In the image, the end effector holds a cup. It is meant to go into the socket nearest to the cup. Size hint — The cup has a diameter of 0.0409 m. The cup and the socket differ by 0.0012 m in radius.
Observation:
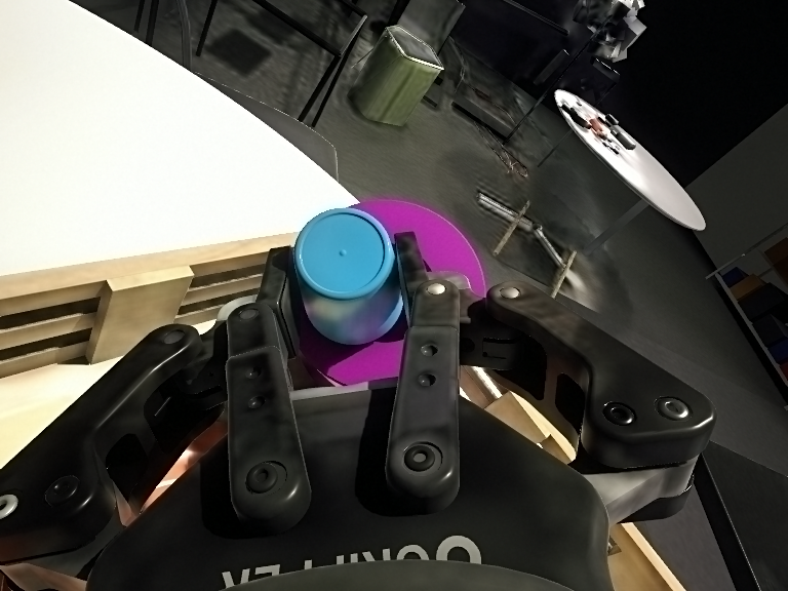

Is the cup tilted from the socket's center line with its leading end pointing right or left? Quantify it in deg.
1 degree right
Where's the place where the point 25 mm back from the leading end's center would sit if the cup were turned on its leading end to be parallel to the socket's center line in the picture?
(350, 276)
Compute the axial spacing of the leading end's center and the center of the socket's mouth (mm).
3.3
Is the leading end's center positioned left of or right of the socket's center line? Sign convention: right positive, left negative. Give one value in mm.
-13.1
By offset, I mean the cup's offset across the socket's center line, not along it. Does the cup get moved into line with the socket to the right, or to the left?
right
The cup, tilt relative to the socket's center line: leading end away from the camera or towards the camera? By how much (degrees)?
1 degree away
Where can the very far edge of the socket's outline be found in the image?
(380, 243)
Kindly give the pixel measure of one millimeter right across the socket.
2.4
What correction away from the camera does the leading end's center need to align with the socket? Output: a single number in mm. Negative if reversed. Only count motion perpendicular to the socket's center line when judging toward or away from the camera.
1.4
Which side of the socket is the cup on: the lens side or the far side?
the lens side
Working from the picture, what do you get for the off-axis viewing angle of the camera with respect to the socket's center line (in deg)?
16
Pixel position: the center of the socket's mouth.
(385, 291)
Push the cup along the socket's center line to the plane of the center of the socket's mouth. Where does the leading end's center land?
(354, 297)
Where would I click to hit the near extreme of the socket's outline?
(390, 342)
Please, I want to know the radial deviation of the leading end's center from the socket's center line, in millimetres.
13.2
